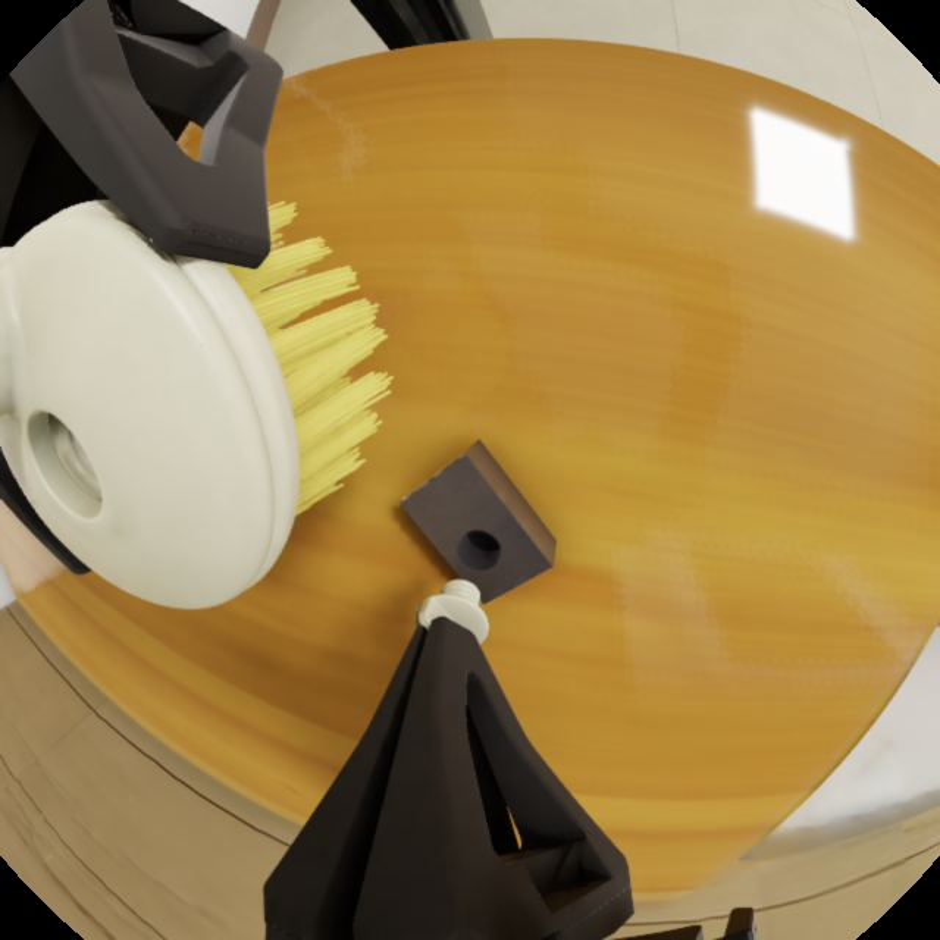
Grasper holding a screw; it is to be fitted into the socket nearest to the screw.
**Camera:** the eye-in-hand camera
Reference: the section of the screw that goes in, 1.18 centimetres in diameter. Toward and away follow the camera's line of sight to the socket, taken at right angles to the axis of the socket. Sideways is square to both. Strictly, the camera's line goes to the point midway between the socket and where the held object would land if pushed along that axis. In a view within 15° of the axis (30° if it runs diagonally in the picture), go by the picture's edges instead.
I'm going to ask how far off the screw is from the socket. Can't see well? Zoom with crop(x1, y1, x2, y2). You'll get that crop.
crop(380, 520, 540, 680)
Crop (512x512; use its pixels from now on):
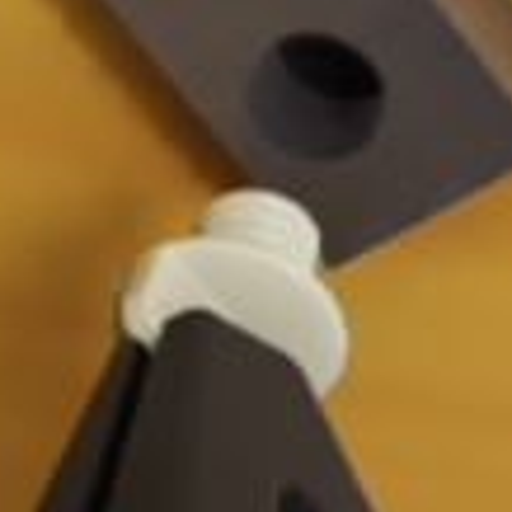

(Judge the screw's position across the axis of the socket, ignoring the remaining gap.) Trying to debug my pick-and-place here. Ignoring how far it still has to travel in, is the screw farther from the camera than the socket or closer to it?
Farther

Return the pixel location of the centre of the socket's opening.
(313, 98)

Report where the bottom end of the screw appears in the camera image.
(260, 232)

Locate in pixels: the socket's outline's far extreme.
(288, 153)

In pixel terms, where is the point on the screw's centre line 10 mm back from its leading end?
(240, 297)

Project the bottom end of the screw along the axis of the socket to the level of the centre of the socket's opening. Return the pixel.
(301, 145)

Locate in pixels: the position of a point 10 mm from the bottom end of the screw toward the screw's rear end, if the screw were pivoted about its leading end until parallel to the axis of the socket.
(232, 293)
